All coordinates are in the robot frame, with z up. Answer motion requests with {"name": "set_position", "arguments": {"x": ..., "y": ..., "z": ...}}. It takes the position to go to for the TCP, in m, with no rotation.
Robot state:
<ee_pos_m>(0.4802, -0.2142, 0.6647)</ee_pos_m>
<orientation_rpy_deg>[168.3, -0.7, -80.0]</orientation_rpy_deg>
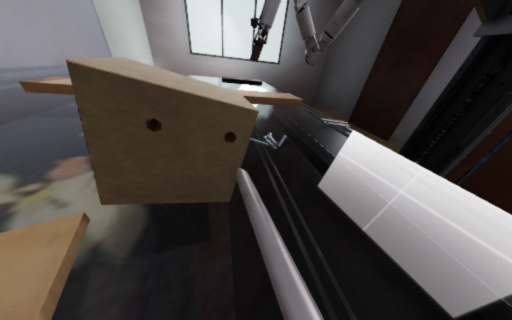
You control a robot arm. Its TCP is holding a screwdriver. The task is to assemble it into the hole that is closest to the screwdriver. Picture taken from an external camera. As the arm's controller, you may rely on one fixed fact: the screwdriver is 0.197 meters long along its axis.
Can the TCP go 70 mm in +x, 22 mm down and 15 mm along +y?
{"name": "set_position", "arguments": {"x": 0.5502, "y": -0.1992, "z": 0.6427}}
